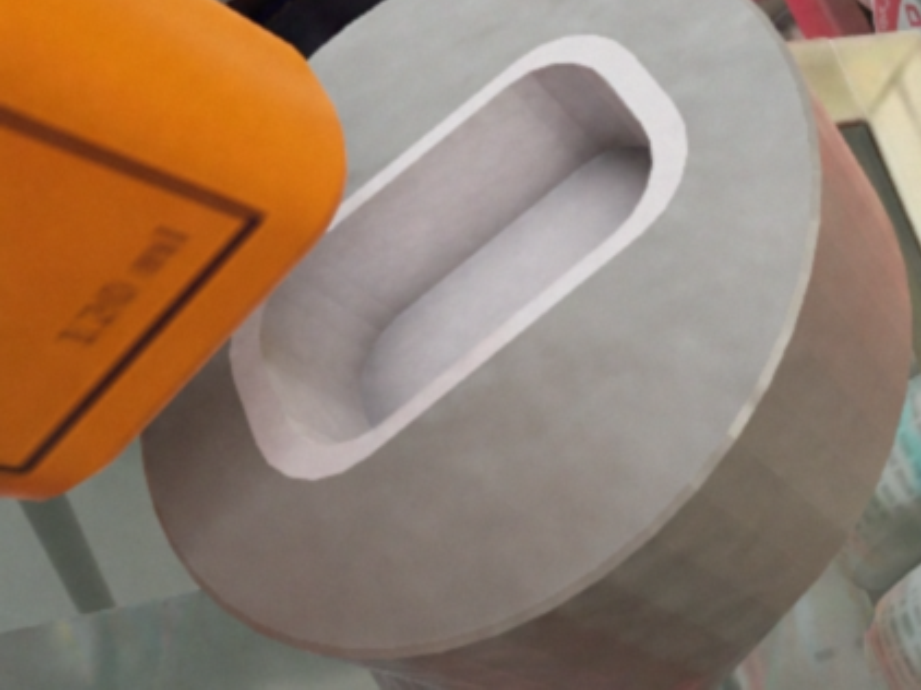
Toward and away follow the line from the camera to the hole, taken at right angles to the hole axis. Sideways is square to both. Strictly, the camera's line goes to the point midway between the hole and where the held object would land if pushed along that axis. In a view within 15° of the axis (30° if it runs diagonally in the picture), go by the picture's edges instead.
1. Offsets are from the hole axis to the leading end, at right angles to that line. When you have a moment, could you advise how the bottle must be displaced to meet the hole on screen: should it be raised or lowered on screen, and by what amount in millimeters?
Raised, 20.8 mm
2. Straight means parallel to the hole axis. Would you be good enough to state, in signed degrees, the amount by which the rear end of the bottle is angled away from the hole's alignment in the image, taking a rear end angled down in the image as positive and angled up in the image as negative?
+9.6°
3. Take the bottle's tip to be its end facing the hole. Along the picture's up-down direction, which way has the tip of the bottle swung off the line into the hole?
Upward
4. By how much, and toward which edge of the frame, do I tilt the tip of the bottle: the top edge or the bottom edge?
9.6° toward the bottom edge
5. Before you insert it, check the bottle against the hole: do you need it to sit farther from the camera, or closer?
Closer
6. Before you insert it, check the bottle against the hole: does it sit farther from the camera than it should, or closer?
Farther
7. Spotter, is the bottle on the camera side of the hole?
No
